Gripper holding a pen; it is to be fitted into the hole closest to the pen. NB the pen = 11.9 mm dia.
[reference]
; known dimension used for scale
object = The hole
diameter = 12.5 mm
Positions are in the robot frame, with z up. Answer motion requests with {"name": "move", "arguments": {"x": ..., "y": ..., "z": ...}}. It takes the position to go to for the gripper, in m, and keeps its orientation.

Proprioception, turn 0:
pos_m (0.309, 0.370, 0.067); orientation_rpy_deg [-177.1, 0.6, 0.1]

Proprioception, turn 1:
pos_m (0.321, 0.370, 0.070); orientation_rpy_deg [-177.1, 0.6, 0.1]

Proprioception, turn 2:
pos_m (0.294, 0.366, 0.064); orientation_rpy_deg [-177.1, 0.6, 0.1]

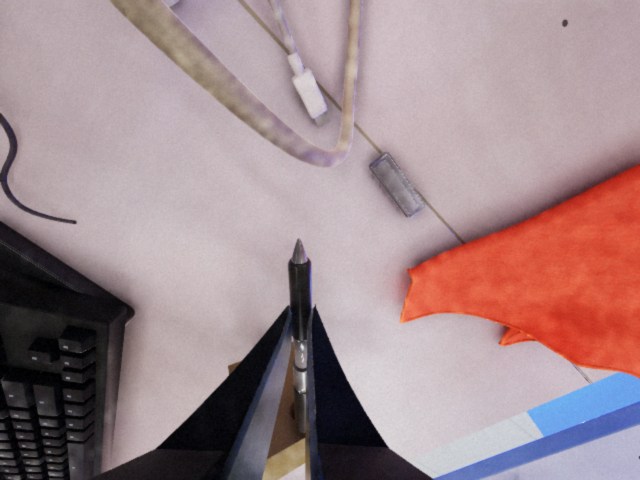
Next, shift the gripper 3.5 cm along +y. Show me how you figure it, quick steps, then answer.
Now at (0.294, 0.366, 0.064)
Move by (0.000, 0.035, 0.000)
x: 0.294 + 0.000 = 0.294
y: 0.366 + 0.035 = 0.401
z: 0.064 + 0.000 = 0.064
Answer: {"name": "move", "arguments": {"x": 0.294, "y": 0.401, "z": 0.064}}
